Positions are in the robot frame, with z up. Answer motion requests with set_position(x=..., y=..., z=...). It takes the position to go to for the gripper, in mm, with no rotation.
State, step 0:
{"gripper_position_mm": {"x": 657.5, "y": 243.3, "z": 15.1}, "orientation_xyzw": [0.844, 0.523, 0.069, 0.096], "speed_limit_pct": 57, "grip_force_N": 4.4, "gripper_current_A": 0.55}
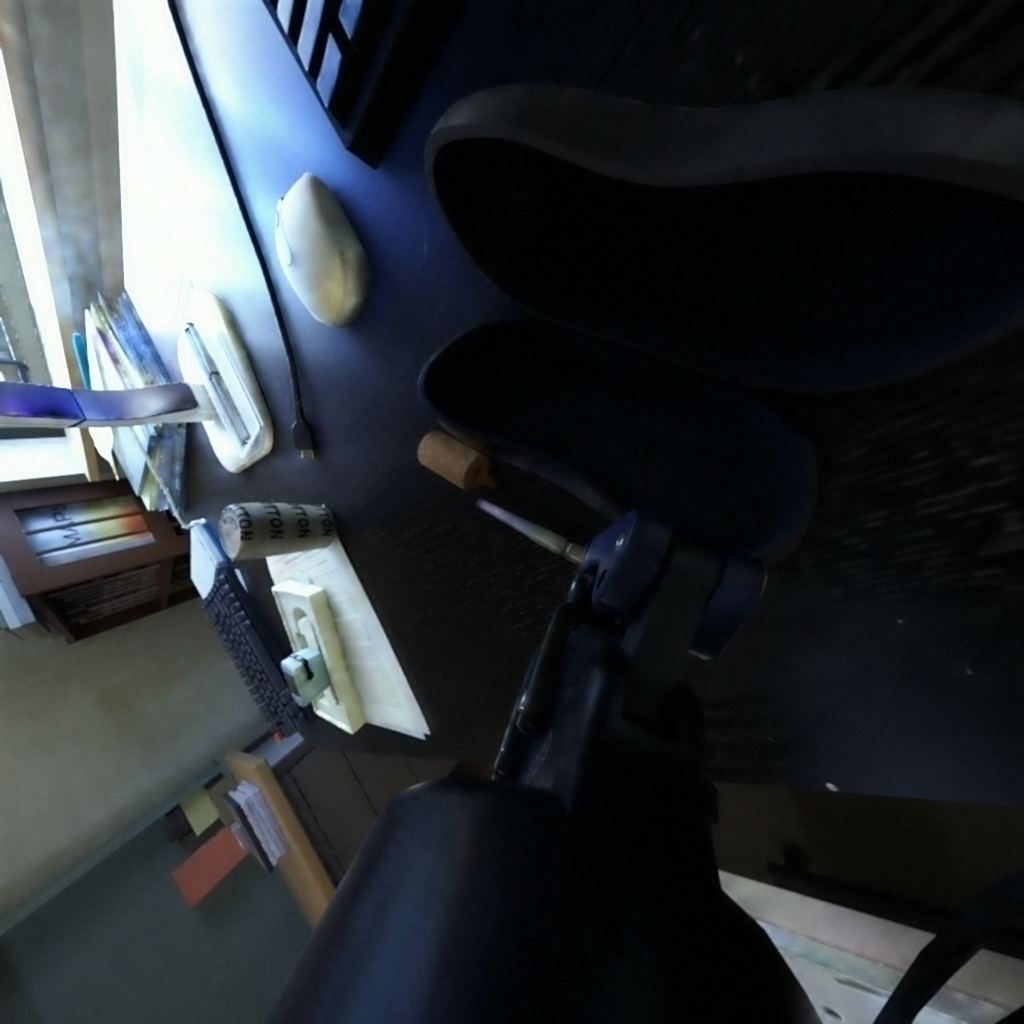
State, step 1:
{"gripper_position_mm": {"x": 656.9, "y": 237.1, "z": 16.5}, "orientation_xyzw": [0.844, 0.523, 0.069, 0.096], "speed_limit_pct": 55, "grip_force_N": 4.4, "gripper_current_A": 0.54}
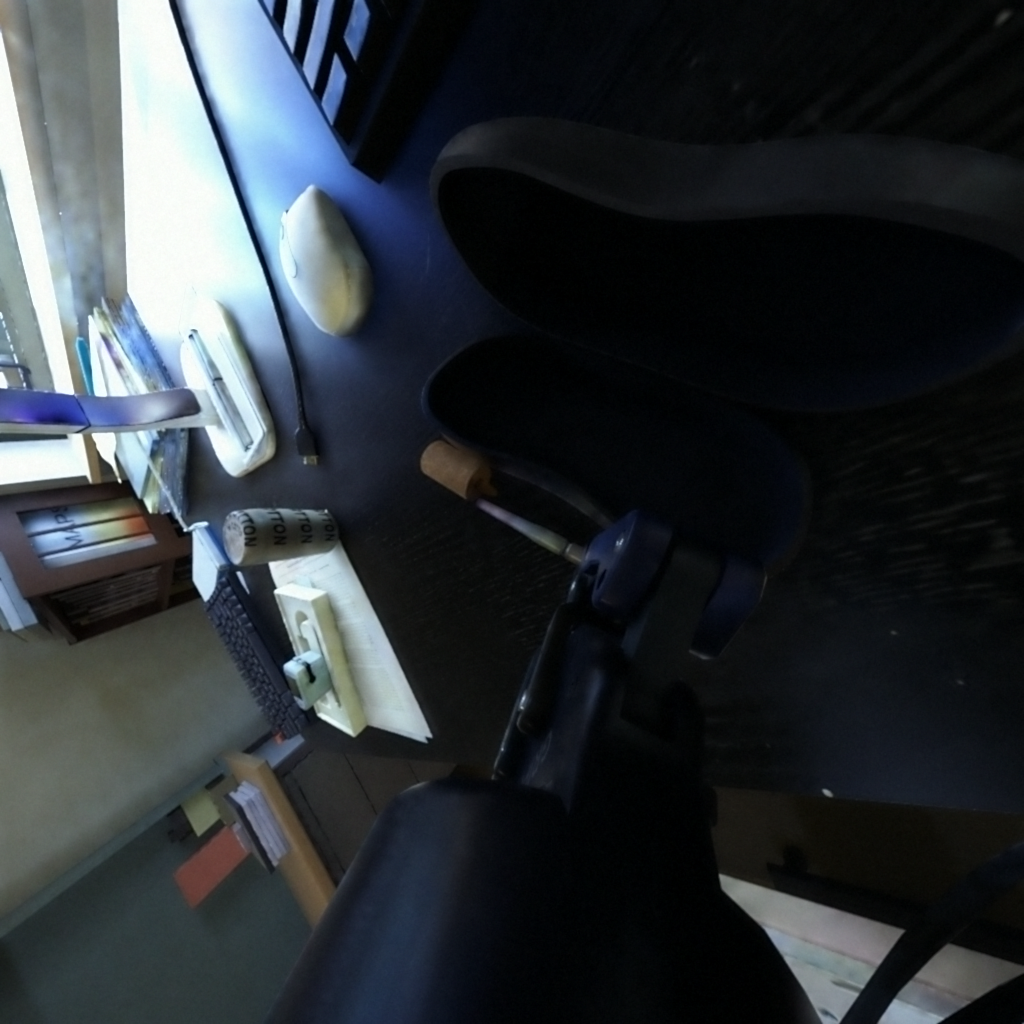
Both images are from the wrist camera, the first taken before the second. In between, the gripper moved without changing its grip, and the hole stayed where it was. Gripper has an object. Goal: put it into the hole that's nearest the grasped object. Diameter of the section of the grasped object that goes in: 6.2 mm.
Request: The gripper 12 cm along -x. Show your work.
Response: Now at {"x": 656.9, "y": 237.1, "z": 16.5}
Move by {"x": -120.0, "y": 0.0, "z": 0.0}
x: 656.9 - 120.0 = 536.9
y: 237.1 + 0.0 = 237.1
z: 16.5 + 0.0 = 16.5
Answer: set_position(x=536.9, y=237.1, z=16.5)
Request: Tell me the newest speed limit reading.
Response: 55%
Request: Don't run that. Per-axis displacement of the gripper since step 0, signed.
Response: {"x": -0.6, "y": -6.2, "z": 1.4}
